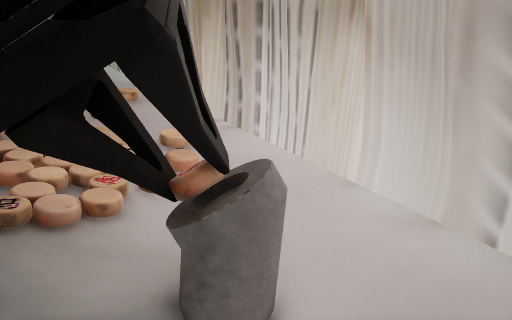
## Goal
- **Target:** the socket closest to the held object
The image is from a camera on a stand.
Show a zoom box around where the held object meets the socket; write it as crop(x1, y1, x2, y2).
crop(150, 130, 280, 260)
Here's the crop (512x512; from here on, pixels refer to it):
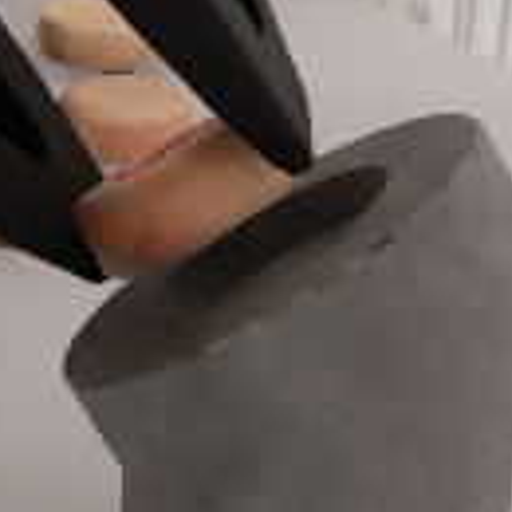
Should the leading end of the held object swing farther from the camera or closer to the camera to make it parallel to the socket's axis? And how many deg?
5.9 degrees farther
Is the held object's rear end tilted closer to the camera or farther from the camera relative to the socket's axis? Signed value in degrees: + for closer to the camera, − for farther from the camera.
-5.9
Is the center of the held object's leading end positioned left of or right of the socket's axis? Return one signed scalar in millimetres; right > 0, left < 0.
-4.5
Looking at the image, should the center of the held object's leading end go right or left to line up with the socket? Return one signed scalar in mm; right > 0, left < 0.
4.5
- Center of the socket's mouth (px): [269, 240]
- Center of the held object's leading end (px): [213, 225]
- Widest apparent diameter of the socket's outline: 276 px
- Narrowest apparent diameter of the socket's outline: 64 px
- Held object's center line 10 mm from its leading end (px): [168, 150]
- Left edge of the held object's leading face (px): [113, 285]
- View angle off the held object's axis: 83.5 degrees
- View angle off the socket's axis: 76.5 degrees
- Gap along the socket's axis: 4.0 mm
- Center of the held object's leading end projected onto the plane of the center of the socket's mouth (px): [231, 255]
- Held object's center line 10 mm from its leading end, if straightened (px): [168, 152]
